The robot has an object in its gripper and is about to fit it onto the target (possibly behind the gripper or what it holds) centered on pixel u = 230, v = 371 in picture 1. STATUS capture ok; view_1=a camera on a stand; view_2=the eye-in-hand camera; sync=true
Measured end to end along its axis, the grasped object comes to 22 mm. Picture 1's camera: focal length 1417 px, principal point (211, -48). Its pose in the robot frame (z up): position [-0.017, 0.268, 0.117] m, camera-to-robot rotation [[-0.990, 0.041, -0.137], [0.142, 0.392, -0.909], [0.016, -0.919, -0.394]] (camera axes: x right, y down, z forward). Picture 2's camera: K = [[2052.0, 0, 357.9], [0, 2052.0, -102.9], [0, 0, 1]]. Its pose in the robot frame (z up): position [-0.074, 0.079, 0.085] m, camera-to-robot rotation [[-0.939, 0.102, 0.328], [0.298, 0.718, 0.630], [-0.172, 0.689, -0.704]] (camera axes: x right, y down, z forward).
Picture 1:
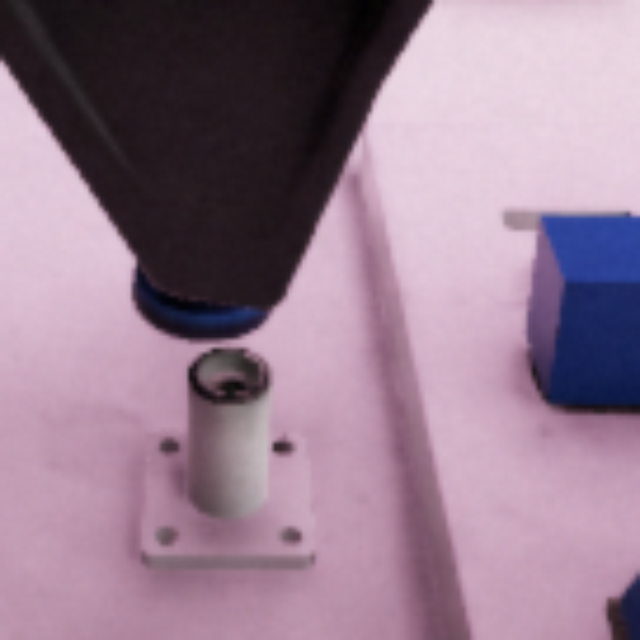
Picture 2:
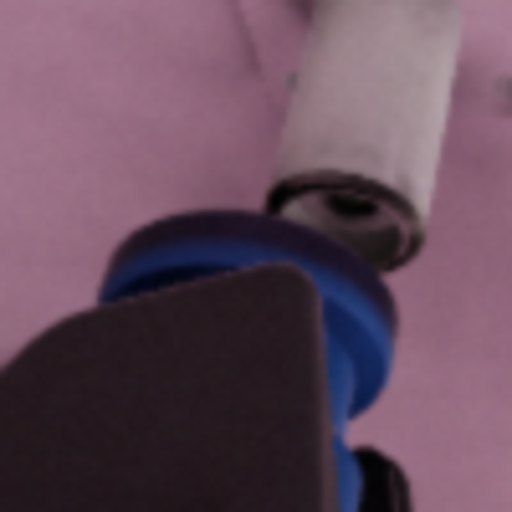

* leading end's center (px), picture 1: (203, 299)
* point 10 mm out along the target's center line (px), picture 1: (232, 288)
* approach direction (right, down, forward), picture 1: [-0.02, 0.92, 0.39]
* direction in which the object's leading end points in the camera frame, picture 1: [-0.05, 0.92, 0.38]
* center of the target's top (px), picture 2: (341, 231)
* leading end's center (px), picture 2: (252, 296)
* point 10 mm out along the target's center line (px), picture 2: (304, 399)
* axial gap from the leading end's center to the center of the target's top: 6 mm
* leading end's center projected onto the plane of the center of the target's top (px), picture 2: (279, 192)
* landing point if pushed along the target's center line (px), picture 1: (202, 351)

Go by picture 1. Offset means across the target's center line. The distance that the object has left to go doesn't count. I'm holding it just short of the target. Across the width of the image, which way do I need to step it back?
To the right.

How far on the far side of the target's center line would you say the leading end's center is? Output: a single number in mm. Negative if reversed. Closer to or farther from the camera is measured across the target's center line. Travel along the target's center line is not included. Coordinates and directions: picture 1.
3

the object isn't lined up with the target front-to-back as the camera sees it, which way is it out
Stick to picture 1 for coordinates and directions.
back, away from the camera
